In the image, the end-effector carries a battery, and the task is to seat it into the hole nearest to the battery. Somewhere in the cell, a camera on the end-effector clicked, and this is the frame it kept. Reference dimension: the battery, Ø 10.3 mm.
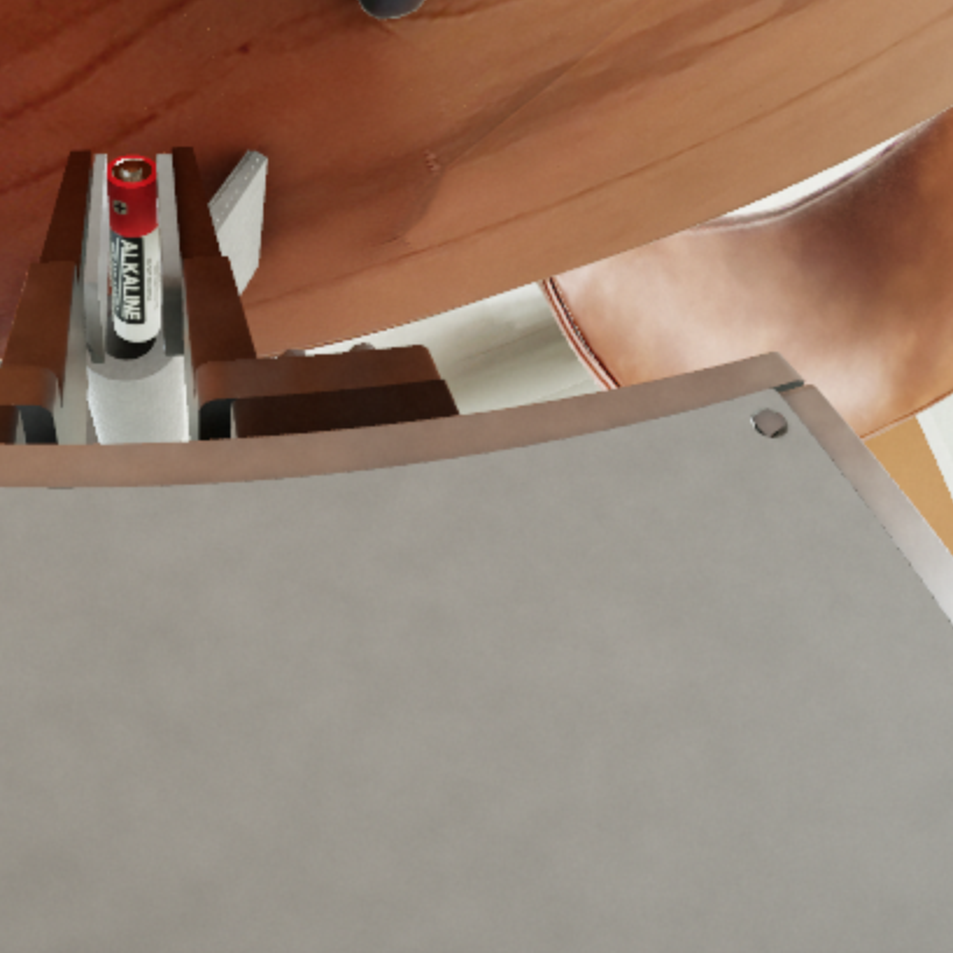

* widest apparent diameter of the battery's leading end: 47 px
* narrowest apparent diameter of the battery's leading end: 34 px
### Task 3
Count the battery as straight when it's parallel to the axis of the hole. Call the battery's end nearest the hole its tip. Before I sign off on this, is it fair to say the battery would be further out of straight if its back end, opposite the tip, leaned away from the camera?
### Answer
Yes
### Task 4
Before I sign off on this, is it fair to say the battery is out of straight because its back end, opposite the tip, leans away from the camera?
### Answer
Yes
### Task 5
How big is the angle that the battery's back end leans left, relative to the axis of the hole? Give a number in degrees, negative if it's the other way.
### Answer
-3
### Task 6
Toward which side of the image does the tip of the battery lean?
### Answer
Left
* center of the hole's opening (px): [127, 334]
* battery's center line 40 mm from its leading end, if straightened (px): [124, 212]
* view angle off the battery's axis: 42 degrees
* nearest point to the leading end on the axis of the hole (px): [125, 325]
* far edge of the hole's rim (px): [124, 310]
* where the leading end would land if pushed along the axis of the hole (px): [138, 334]
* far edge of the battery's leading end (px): [135, 309]
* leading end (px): [137, 325]
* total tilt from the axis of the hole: 11 degrees
